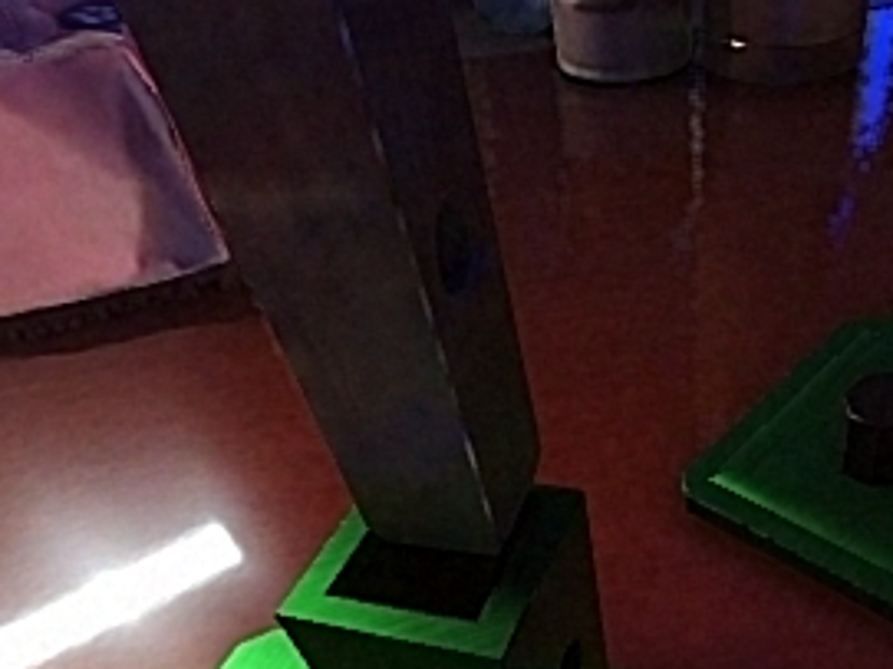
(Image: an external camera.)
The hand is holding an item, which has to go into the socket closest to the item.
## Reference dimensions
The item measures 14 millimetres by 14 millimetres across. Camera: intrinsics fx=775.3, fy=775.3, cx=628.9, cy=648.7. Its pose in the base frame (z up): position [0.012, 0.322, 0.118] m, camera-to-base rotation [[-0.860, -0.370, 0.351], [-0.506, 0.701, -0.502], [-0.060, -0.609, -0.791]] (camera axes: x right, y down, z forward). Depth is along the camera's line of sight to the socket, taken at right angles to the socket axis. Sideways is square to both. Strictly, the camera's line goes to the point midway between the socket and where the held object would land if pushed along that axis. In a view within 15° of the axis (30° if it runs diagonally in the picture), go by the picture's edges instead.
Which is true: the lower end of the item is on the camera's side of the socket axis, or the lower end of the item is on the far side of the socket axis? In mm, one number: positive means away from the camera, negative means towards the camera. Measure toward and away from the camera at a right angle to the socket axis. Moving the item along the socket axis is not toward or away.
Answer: 3.3
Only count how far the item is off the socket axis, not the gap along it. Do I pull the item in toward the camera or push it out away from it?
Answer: Pull it in toward the camera, 3.3 mm.
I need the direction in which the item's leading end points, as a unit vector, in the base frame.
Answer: [-0.01, -0.02, -1.00]
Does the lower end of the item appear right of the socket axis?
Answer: Yes
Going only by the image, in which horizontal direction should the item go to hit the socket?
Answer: Leftward
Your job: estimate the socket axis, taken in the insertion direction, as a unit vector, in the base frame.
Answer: [0.00, 0.00, -1.00]
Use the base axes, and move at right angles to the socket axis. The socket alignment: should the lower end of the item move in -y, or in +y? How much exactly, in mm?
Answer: 5.1 mm +y
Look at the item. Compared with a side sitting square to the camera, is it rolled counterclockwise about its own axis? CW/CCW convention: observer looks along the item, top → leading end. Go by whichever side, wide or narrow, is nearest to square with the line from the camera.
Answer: No
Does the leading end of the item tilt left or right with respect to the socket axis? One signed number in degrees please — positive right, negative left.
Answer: 1
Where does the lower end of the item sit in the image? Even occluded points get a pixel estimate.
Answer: (463, 508)
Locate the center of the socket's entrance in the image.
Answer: (437, 548)
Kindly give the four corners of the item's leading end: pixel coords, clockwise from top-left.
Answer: (430, 462), (541, 473), (501, 561), (381, 545)
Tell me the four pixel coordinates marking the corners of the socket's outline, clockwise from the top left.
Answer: (402, 487), (535, 508), (477, 619), (331, 591)
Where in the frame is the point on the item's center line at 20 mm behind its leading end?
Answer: (404, 330)
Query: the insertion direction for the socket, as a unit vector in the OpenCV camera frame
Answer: [0.06, 0.61, 0.79]
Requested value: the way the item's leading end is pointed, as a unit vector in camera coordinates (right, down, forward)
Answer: [0.08, 0.60, 0.80]
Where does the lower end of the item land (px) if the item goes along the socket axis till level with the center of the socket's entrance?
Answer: (466, 517)
